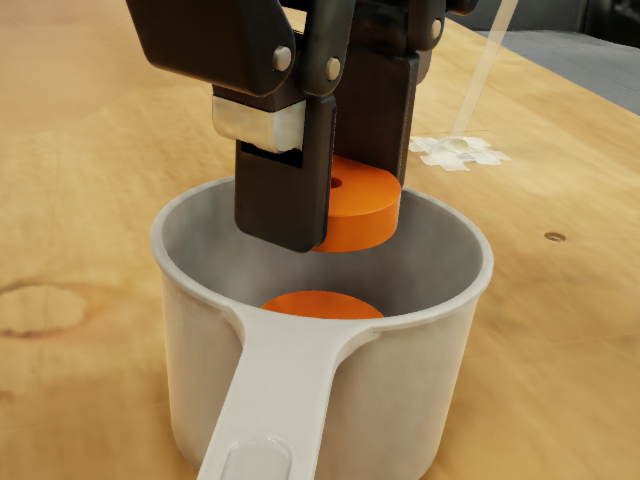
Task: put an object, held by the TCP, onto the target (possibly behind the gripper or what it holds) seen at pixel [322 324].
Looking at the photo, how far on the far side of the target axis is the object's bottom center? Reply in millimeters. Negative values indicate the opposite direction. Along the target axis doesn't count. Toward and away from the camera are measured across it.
1

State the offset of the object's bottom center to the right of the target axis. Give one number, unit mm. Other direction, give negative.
-2

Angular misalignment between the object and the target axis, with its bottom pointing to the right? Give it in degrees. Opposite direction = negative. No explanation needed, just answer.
1

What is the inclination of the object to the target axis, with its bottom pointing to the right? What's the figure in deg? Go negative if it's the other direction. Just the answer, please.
1

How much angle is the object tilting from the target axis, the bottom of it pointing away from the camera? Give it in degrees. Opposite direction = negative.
2

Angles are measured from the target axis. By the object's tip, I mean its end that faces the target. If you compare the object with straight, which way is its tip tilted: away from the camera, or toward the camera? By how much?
Away from the camera, 2 degrees

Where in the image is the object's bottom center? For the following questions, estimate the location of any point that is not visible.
(325, 218)

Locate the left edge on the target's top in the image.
(253, 318)

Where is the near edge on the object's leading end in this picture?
(321, 252)

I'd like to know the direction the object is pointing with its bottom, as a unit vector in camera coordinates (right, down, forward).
[-0.07, 0.88, 0.47]

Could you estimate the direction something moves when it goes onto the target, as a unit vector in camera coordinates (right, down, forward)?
[-0.08, 0.89, 0.44]

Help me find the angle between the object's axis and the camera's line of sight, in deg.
63°

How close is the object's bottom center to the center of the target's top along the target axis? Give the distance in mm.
31 mm

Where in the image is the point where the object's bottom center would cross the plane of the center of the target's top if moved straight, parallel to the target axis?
(315, 322)

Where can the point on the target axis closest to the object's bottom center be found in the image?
(332, 220)
